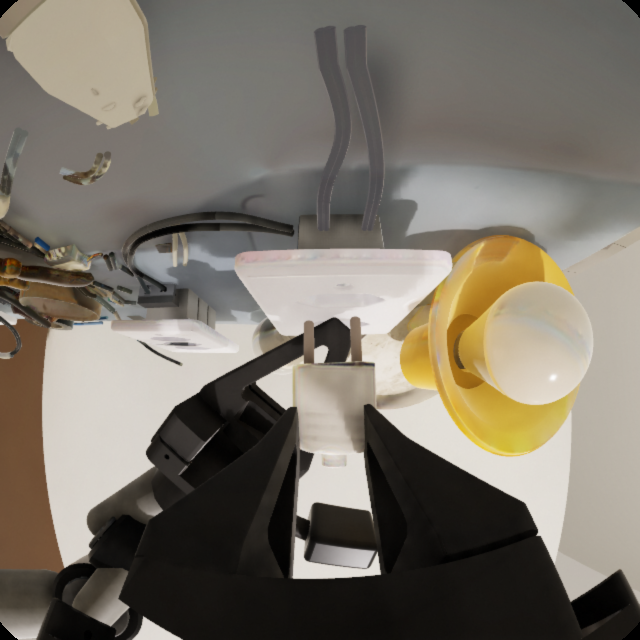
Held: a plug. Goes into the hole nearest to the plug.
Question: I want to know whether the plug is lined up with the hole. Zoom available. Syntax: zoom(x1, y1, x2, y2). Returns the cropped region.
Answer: zoom(180, 250, 460, 530)
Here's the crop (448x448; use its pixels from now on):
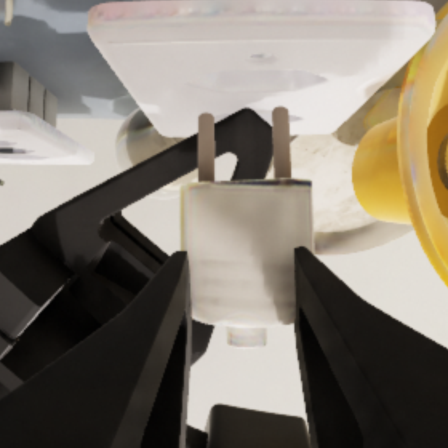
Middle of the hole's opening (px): (258, 82)
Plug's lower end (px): (242, 110)
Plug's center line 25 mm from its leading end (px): (244, 207)
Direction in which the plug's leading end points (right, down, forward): [-0.01, -0.97, 0.24]
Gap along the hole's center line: 8.4 mm
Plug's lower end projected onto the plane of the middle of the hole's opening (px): (241, 79)

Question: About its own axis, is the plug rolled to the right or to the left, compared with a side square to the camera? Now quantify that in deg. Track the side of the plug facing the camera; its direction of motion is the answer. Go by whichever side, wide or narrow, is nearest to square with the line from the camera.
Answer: 14 deg left

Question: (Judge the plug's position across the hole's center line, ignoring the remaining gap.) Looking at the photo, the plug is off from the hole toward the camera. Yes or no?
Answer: Yes

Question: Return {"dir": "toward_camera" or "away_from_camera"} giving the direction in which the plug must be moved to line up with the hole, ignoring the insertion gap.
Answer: {"dir": "away_from_camera"}

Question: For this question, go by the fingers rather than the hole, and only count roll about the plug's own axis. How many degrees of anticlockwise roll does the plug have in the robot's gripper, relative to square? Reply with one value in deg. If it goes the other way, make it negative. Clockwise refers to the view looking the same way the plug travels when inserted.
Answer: 16
